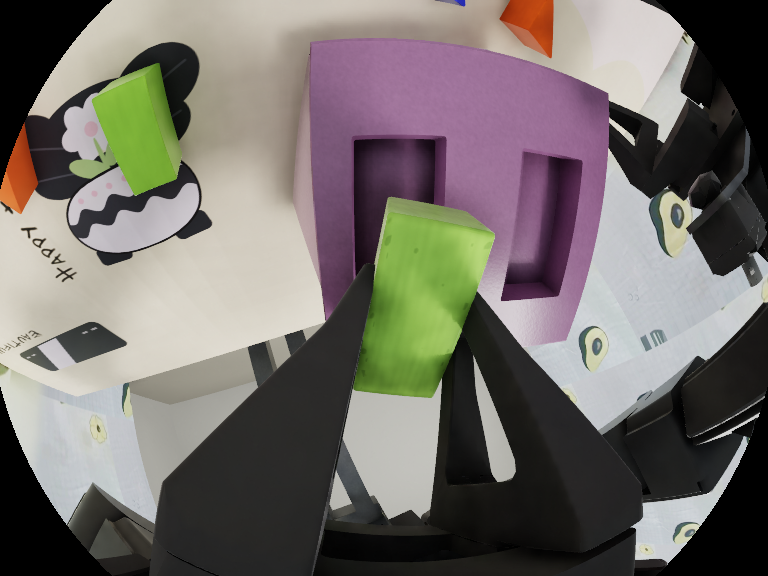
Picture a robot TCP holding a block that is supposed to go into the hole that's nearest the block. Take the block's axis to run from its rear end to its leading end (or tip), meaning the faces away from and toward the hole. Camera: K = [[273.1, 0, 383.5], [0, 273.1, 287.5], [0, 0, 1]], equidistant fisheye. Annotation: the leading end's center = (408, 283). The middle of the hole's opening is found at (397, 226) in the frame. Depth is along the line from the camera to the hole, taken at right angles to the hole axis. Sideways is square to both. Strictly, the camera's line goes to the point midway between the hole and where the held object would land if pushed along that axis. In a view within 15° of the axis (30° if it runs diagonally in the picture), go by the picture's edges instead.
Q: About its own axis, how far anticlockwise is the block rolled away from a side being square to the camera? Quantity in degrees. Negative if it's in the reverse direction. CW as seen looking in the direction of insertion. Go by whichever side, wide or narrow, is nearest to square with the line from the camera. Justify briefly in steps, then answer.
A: Across its leading end, its midline runs from (370, 277) to (444, 289)
Square to the camera, that would run from (370, 289) to (446, 277)
So it's rolled about 20° clockwise
=> -20
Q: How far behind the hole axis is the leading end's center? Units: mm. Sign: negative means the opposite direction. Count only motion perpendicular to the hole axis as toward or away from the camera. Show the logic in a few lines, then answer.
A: Leading end at (408, 283), hole at (397, 226)
Gap along the axis ≈ 7.3 mm
Pushed straight in, it lands at (405, 275)
Its miss has a component of 49.2 px away from the viewer
Scale that way ≈ 2.5 px/mm
Offset = 49.2 / 2.5 = 19.7 mm
=> 19.7
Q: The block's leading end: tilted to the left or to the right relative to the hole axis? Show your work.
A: Leading end at (408, 283)
20 mm back along its center line: (412, 312)
If it were straight, that would be at (417, 311)
The difference has a component of 5.1 px to the left
At about 3.31 px/mm, that's 5.1 / 3.31 = 1.5 mm
Its rear end leans asin(1.5 / 20) = 4° that way, so its leading end points to the right
=> right
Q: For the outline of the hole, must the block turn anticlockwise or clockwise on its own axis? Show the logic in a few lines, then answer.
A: Across its leading end, its midline runs from (370, 277) to (444, 289)
Matched to the hole, that would run from (369, 283) to (446, 283)
So it's rolled about 10° clockwise
=> anticlockwise
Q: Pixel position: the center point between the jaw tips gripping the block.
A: (414, 285)
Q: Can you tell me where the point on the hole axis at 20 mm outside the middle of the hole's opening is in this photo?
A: (404, 241)
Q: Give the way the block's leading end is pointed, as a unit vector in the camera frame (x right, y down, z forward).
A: [0.01, -0.46, 0.89]
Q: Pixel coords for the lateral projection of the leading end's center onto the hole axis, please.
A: (399, 230)
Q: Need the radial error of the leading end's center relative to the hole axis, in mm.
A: 20.0
